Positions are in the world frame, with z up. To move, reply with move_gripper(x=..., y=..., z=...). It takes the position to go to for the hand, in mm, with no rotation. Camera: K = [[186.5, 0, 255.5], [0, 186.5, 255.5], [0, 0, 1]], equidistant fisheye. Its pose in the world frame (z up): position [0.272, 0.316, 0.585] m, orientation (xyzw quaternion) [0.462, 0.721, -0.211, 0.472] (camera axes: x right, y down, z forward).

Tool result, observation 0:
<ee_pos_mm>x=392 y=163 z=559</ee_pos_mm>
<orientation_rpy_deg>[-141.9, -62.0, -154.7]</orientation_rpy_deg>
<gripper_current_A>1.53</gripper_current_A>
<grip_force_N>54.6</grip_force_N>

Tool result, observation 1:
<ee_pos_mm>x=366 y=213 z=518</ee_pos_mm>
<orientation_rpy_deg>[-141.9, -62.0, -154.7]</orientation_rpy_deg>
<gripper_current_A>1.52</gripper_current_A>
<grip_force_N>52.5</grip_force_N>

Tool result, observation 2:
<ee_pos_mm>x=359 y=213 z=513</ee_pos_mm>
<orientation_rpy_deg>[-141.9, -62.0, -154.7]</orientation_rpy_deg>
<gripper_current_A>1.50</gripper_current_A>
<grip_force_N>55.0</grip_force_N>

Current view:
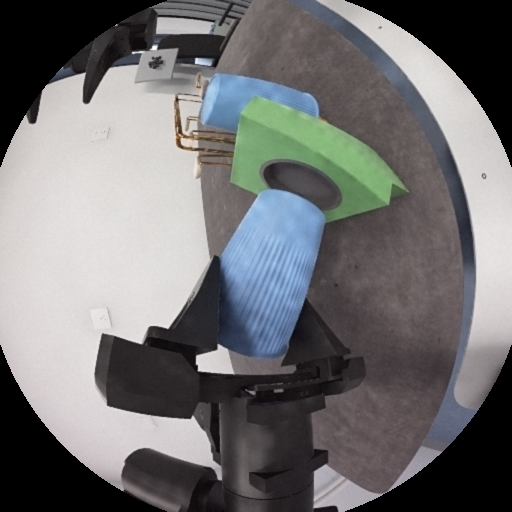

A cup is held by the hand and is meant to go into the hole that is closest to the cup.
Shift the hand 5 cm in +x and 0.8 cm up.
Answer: move_gripper(x=409, y=213, z=521)
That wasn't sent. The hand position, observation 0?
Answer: x=392 y=163 z=559
